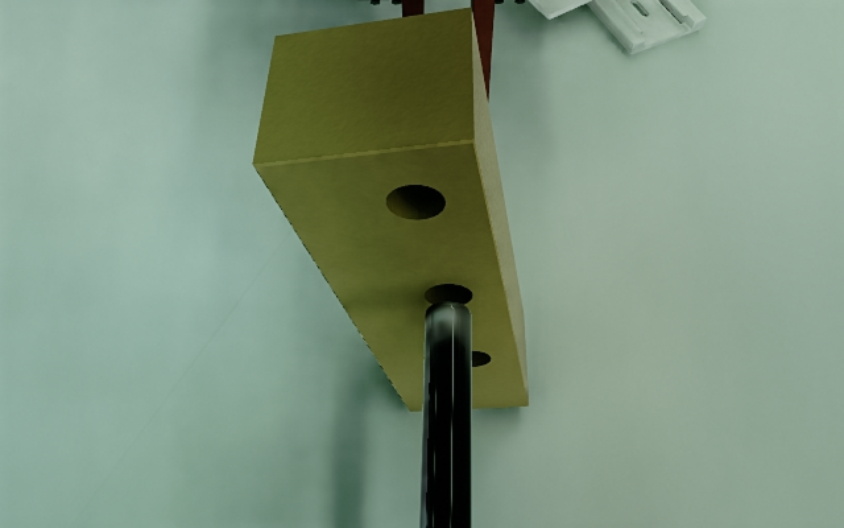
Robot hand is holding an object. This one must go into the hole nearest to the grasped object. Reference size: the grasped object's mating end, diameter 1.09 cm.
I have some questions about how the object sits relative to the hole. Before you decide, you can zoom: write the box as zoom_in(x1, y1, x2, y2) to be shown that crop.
zoom_in(310, 230, 560, 480)
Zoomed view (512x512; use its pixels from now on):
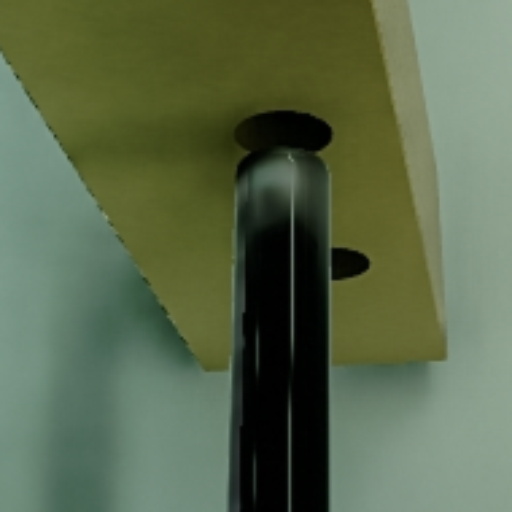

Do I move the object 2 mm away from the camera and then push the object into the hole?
Not yet. Tilt the object's tail end 5.2 degrees towards the camera, pivoting on its leading end. Then make that move, and guide it straight in.
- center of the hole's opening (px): (283, 135)
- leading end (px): (283, 159)
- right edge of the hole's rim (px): (333, 135)
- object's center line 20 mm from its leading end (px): (280, 326)
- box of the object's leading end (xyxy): [237, 141, 329, 175]
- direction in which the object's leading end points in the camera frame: [0.03, -0.90, 0.43]
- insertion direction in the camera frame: [0.02, -0.86, 0.51]
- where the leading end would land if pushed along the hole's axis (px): (283, 128)
